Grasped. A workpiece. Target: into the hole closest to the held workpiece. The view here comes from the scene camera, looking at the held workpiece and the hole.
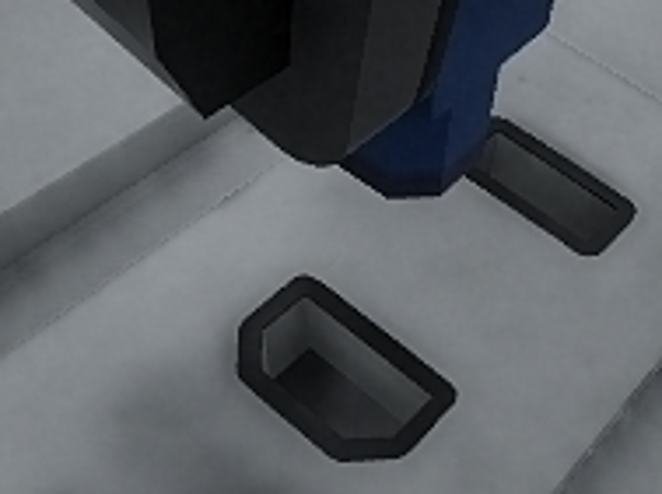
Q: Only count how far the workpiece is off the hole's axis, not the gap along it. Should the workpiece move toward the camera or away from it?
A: toward
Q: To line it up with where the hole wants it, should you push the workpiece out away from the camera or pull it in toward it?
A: Pull in
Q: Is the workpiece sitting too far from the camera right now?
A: Yes
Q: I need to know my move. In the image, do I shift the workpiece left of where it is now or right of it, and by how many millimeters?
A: Left of it, 2 mm
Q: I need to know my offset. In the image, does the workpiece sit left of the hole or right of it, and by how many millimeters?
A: Right of it, 2 mm
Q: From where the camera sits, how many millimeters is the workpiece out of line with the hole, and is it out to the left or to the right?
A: 2 mm, to the right
